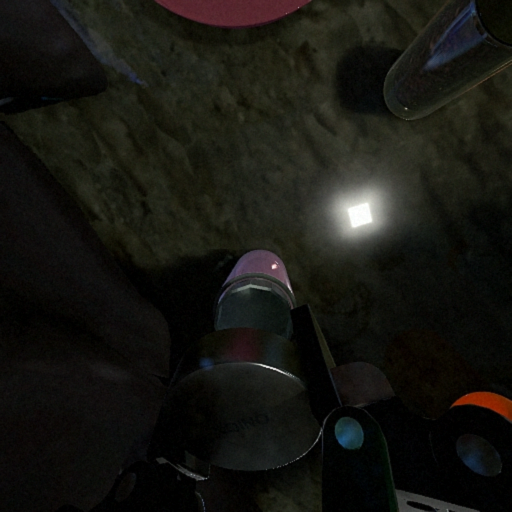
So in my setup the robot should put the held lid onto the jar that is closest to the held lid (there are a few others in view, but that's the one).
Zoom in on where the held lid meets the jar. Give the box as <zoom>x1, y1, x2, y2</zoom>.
<zoom>90, 210, 360, 480</zoom>
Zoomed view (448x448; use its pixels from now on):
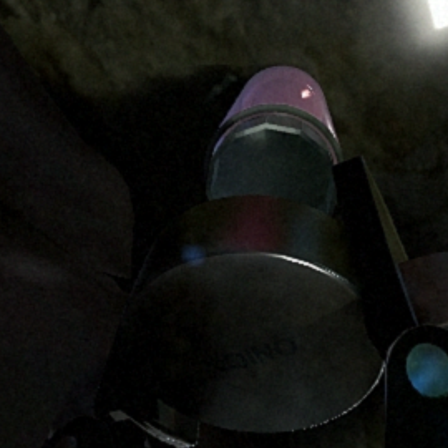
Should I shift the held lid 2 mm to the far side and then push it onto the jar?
No. That move goes the wrong way. Swing the held lid's back end 11 degrees to the near side, pivoting on its leading end. Move the held lid 2 mm to the near side. Then push it straight on.
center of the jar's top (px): (271, 188)
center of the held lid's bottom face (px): (258, 287)
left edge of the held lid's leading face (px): (145, 273)
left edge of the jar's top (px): (205, 178)
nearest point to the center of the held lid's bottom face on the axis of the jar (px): (259, 275)
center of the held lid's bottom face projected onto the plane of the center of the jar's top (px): (270, 196)
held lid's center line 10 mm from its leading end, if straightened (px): (252, 329)
